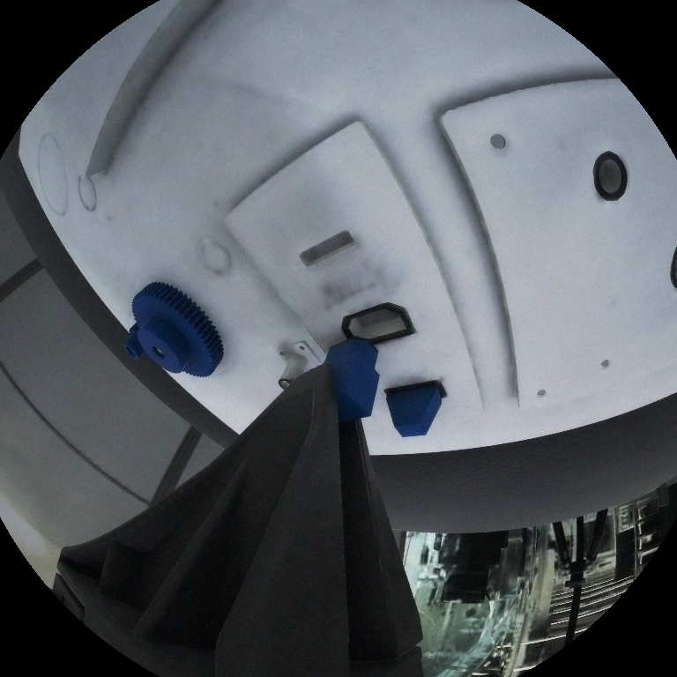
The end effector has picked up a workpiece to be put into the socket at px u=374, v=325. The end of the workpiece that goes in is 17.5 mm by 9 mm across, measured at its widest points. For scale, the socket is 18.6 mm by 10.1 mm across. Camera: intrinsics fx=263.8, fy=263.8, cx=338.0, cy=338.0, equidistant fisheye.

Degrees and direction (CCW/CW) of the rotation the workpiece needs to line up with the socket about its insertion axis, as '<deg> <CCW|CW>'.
8 CW
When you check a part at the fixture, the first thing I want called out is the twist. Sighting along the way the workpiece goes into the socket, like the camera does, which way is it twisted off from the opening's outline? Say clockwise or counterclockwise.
counterclockwise
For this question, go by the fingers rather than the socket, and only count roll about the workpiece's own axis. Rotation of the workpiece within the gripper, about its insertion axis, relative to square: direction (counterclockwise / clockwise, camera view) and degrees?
counterclockwise, 10°
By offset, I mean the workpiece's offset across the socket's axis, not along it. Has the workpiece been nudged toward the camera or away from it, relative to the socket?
Away from it
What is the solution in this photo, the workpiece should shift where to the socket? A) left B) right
B
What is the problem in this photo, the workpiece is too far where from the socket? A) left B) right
A
